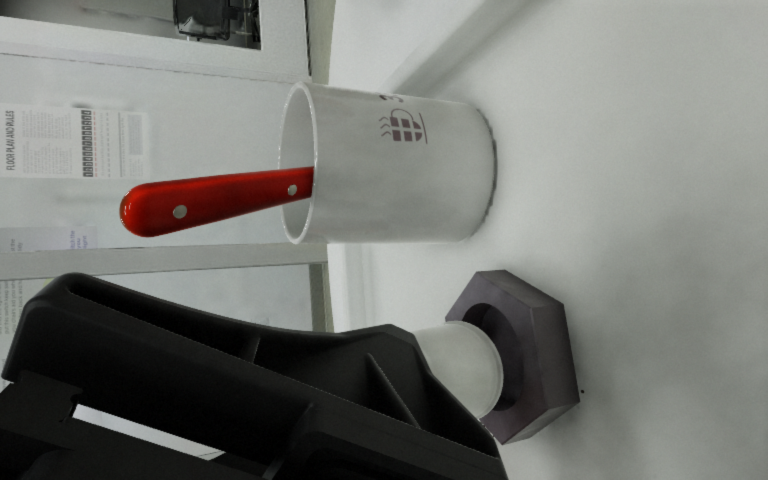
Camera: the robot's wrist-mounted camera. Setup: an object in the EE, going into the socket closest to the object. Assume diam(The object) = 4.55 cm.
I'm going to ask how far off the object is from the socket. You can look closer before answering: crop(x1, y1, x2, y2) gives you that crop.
crop(330, 230, 580, 480)
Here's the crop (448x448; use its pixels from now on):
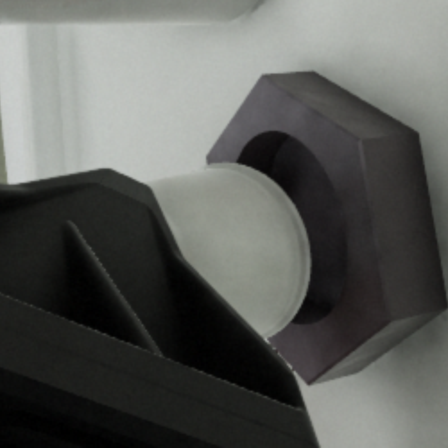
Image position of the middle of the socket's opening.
[282, 225]
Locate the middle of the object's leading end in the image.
[231, 250]
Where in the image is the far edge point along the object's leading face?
[163, 262]
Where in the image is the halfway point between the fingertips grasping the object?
[78, 244]
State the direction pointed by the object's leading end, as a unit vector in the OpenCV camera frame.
[0.65, 0.10, 0.75]
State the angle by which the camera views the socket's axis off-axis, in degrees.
55°
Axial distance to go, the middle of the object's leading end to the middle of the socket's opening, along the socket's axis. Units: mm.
14.9 mm
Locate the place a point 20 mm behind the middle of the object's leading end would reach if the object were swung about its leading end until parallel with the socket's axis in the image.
[164, 262]
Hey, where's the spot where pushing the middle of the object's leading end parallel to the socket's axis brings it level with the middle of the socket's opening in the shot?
[277, 242]
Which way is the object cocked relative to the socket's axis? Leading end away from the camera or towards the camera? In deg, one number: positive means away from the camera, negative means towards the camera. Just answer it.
+26
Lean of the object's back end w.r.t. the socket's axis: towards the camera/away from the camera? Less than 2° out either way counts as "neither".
towards
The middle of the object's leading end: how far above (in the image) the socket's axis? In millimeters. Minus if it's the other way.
-4.0
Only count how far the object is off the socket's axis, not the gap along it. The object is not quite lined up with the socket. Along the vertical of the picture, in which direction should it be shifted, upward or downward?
Upward
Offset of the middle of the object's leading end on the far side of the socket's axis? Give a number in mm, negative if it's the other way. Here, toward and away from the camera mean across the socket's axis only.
+3.7
